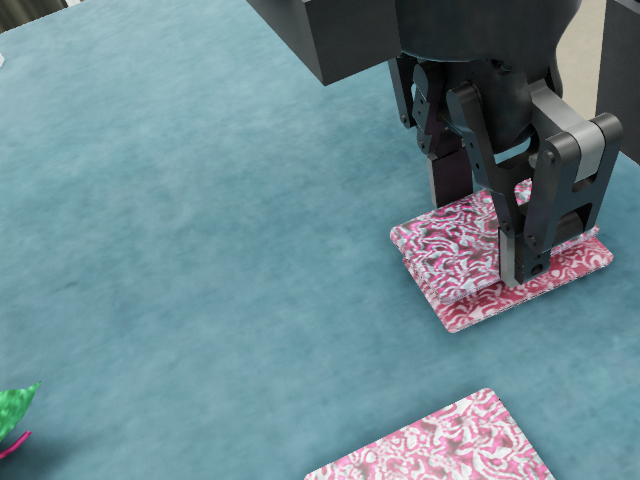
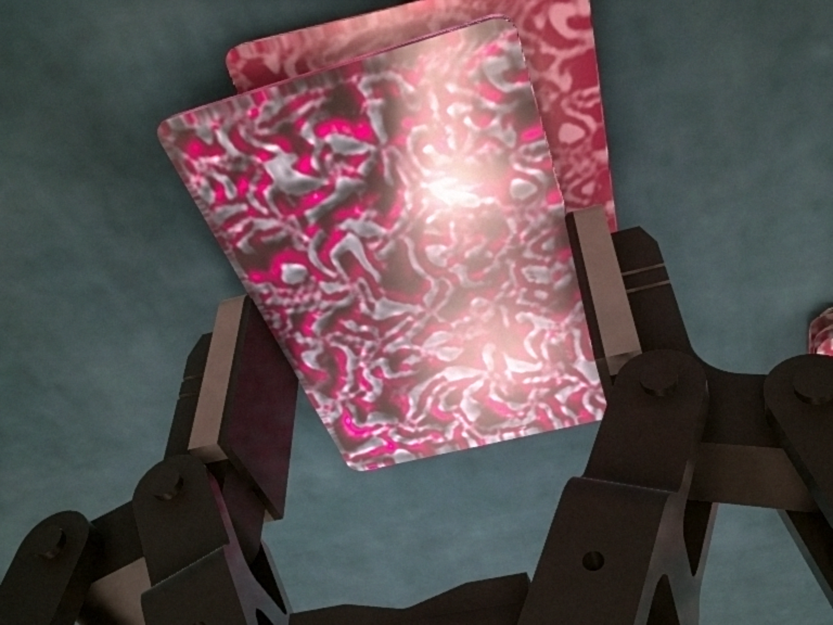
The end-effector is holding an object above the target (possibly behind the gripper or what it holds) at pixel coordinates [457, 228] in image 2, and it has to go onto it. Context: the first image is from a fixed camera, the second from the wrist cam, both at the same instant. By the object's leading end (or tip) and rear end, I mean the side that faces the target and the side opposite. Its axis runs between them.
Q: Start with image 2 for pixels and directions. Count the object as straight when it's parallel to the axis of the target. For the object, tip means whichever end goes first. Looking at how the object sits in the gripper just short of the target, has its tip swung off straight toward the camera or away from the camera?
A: Its tip has swung 3° away from the camera.
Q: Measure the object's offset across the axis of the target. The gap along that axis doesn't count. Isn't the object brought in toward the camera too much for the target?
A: No
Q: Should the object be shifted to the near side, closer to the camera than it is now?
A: Yes
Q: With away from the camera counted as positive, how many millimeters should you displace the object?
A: -4.0 mm
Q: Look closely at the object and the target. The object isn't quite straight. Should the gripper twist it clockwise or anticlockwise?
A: clockwise
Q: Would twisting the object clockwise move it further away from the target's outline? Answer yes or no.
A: No
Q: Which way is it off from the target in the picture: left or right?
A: Left
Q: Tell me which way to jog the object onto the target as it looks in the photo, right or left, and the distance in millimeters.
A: Right, 7.8 millimeters
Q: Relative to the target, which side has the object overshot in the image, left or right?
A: Left
